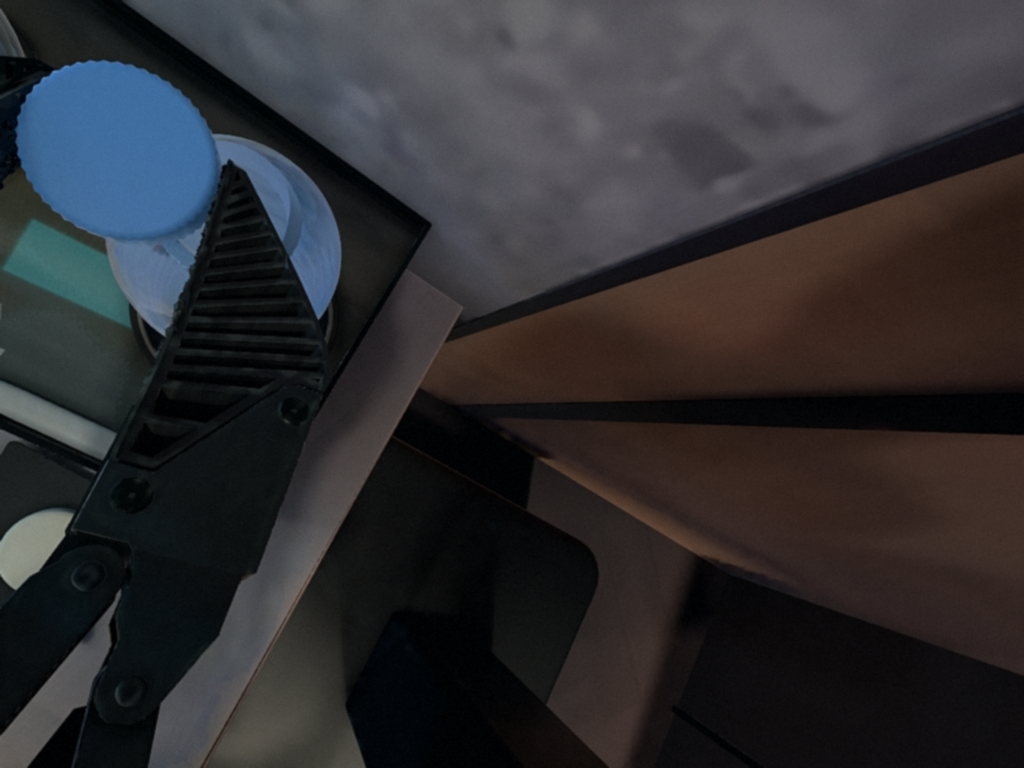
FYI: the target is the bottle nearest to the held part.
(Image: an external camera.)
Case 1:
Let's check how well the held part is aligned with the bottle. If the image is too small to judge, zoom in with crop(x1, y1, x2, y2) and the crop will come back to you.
crop(0, 10, 420, 430)
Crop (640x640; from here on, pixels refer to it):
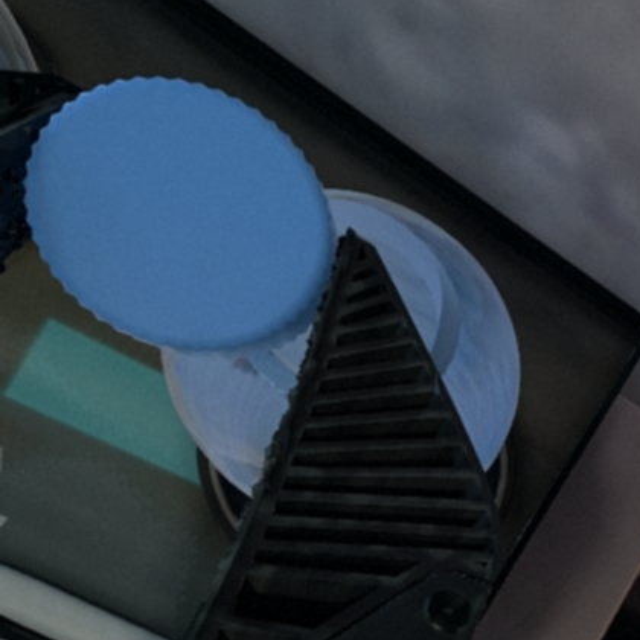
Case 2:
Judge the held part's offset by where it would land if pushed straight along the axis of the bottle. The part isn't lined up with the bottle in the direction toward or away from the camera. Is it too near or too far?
Too far
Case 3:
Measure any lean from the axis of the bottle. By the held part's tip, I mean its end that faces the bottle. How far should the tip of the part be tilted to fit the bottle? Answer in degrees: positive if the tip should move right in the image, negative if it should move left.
-4°
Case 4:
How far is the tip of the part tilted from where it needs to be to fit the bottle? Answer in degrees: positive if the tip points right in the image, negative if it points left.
+4°
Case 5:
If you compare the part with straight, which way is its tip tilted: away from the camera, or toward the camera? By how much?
Away from the camera, 10 degrees
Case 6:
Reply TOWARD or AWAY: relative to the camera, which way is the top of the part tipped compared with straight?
TOWARD
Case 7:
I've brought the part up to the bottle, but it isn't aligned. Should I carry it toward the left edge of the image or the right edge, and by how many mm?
The right edge, 14.9 mm
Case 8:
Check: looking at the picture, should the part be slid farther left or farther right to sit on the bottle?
Farther right
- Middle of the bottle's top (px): [347, 287]
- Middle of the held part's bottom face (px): [208, 239]
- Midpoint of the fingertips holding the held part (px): [239, 185]
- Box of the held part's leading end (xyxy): [62, 112, 339, 360]
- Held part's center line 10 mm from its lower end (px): [192, 223]
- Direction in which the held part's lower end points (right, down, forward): [-0.39, -0.14, 0.91]
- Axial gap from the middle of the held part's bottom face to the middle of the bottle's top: 6.3 mm
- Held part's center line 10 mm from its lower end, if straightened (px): [193, 207]
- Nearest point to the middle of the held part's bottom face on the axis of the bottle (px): [346, 272]
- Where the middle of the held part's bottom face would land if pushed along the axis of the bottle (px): [216, 257]
